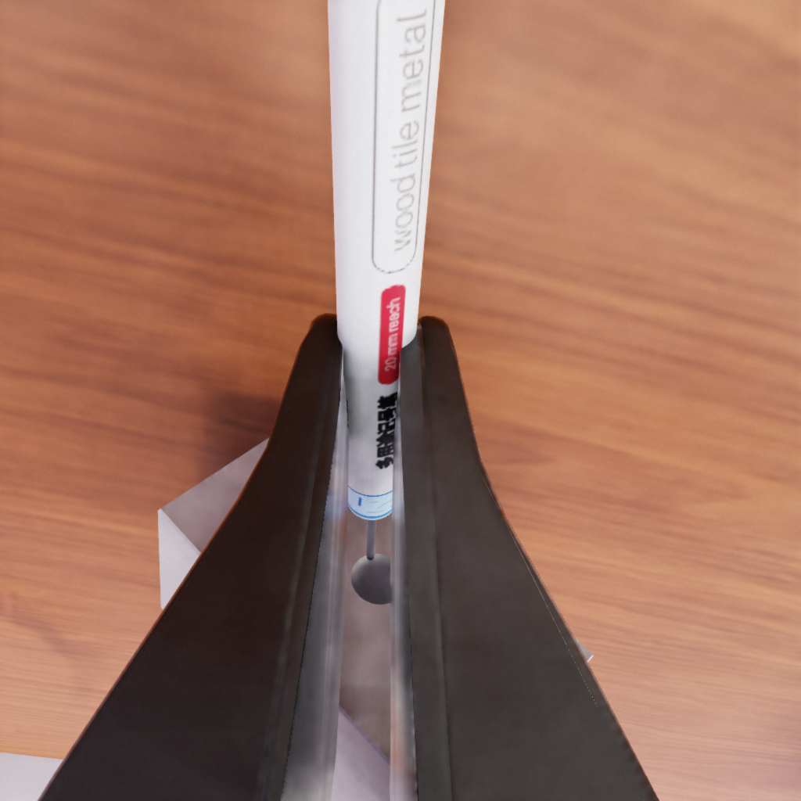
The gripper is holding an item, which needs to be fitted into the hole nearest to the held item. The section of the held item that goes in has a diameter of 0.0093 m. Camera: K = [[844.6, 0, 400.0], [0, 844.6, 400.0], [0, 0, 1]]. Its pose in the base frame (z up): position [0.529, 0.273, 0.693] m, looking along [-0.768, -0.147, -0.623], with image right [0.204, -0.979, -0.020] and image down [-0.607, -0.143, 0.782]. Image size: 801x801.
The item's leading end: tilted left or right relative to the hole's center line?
Right
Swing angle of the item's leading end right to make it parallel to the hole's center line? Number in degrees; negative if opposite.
-9
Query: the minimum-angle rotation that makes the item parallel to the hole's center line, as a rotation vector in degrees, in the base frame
[0, 1, -9]
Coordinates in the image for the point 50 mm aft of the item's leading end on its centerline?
(374, 409)
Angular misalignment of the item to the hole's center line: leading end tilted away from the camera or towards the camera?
Away
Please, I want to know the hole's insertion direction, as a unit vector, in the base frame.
[-1.00, 0.00, 0.00]
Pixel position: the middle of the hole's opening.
(378, 578)
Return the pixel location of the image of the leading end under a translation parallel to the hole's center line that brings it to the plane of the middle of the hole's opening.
(368, 564)
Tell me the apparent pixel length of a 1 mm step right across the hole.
5.0
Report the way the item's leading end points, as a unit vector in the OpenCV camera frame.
[-0.04, 0.61, 0.79]
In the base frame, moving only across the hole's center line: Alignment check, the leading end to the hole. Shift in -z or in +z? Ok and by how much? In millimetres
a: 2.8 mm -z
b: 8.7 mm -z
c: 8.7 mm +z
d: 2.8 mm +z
d
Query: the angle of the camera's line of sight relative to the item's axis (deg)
27°
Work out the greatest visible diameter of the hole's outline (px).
55 px
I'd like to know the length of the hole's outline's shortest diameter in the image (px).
49 px
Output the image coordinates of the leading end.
(370, 558)
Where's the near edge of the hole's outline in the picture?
(369, 602)
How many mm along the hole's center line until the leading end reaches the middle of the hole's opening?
2.7 mm
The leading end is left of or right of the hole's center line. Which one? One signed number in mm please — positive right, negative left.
-3.0
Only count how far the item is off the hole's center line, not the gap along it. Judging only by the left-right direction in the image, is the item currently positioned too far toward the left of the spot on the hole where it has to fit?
Yes
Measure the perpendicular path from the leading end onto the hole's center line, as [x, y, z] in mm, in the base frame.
[0.0, -2.2, 2.8]
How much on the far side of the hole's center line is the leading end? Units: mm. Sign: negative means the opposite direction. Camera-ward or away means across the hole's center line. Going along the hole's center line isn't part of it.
2.0
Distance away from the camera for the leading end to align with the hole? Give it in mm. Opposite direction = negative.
-2.0
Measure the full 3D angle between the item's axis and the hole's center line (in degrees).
9°
